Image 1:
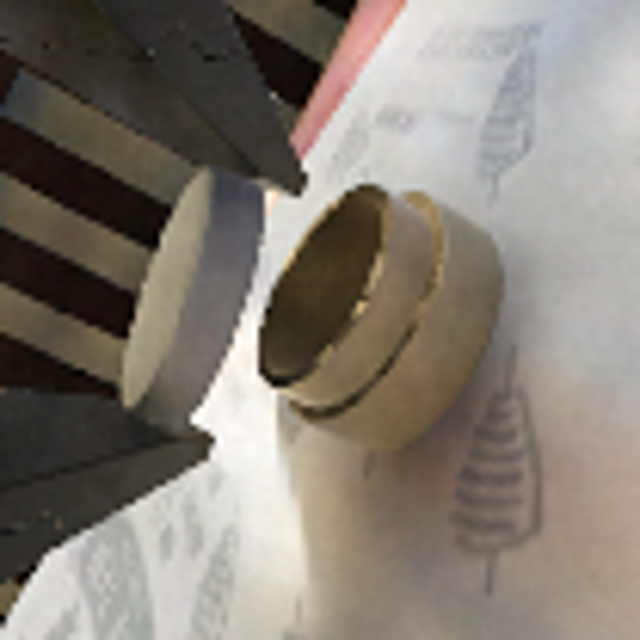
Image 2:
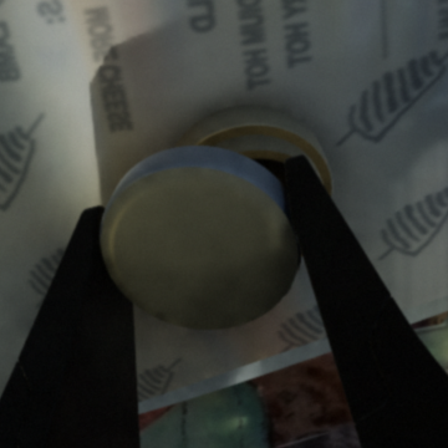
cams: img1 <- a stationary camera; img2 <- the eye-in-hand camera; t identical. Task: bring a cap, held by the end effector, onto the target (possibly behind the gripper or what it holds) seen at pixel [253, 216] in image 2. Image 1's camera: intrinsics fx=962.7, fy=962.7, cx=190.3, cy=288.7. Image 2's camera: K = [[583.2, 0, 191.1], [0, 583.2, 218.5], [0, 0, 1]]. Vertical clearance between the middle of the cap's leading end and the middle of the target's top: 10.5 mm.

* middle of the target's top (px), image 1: (318, 284)
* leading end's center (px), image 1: (214, 304)
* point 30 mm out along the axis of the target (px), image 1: (143, 190)
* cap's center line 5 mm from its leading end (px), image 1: (183, 294)
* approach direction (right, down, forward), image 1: [0.85, 0.43, 0.29]
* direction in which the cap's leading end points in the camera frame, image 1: [0.93, 0.32, 0.18]
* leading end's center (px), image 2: (202, 232)
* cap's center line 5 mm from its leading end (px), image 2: (199, 246)
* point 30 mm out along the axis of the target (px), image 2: (272, 311)
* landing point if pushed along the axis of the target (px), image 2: (200, 203)
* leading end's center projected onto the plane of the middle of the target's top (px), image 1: (271, 333)
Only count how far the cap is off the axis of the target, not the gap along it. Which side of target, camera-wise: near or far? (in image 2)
Near.
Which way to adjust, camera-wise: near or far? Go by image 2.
Far.
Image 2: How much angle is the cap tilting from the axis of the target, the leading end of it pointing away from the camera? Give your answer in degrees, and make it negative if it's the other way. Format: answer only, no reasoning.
4
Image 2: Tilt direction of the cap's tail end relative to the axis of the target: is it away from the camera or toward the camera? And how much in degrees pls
toward, 4°
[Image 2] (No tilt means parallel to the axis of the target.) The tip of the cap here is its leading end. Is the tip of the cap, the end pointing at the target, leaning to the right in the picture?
Yes
